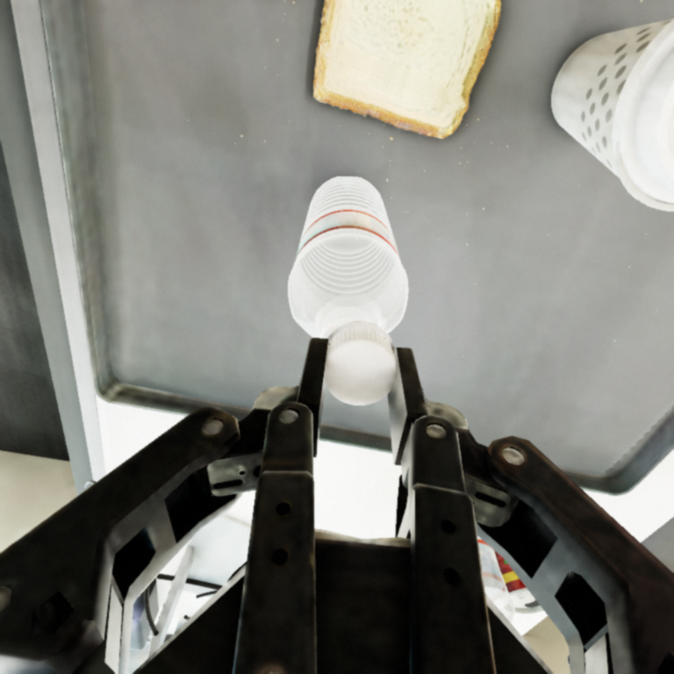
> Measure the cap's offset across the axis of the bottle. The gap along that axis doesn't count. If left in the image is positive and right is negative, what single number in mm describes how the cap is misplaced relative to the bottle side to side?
-4.3 mm
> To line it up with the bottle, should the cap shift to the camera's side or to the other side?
the other side
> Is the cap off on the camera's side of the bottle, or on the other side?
the camera's side
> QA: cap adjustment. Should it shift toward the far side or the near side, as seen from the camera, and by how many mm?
Far side, 2.5 mm
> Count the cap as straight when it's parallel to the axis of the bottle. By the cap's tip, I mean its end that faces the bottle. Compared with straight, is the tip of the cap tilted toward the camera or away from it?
The tip is tilted 11° away from the camera.
